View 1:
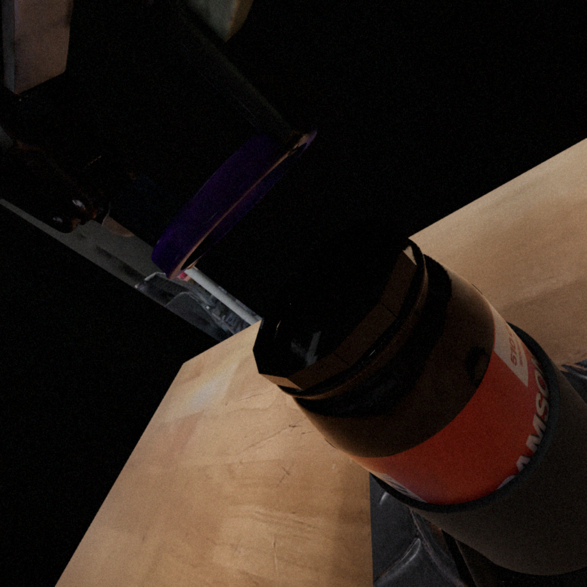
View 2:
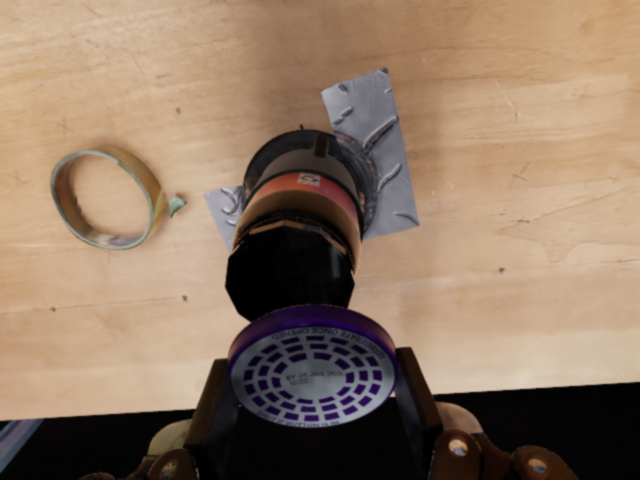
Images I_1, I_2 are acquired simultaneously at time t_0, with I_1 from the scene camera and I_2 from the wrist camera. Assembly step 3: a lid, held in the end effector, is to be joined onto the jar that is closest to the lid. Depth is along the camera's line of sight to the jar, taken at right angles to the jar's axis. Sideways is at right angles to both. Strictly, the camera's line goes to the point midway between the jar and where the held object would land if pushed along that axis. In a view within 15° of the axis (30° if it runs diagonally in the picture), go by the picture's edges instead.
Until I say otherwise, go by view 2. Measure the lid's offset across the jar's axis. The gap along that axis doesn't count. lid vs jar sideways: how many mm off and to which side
14.6 mm, right
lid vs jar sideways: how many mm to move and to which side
14.6 mm, left
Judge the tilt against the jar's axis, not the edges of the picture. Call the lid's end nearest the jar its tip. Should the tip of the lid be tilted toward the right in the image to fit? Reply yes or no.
yes
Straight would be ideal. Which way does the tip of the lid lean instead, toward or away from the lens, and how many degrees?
Toward the lens, 8°
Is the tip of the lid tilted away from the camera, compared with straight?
No
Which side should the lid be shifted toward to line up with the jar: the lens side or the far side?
the lens side
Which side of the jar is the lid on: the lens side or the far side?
the far side
